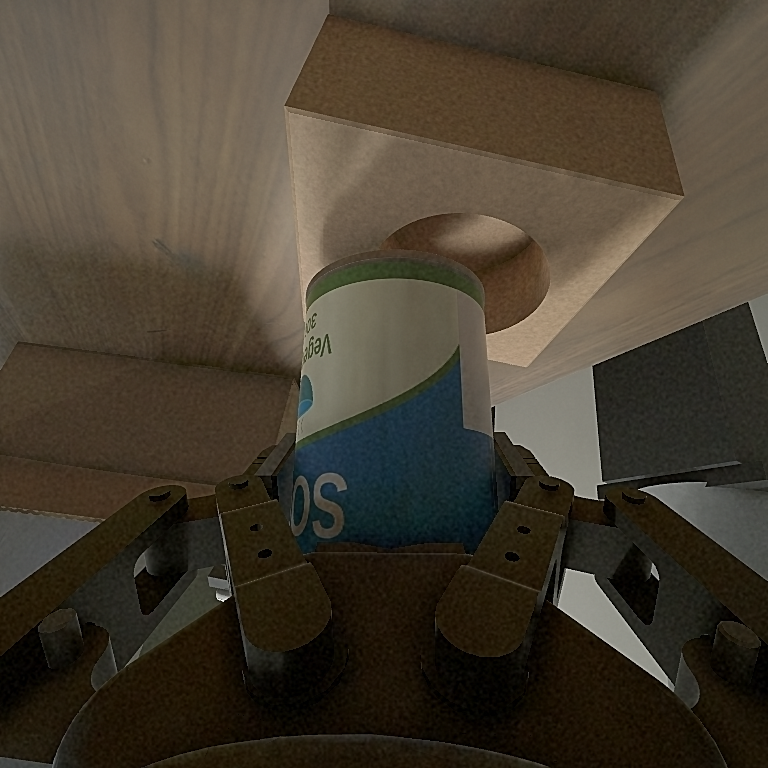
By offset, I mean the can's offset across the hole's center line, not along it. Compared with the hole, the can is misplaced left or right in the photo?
Left
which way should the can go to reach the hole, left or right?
right
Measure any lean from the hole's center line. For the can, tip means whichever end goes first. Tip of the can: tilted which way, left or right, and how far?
8.4° to the left
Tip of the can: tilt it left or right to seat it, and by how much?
Right by 8.4°
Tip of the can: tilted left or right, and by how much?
Left by 8.4°
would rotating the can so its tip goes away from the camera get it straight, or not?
yes
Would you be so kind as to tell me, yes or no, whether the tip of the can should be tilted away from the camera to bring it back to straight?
Yes
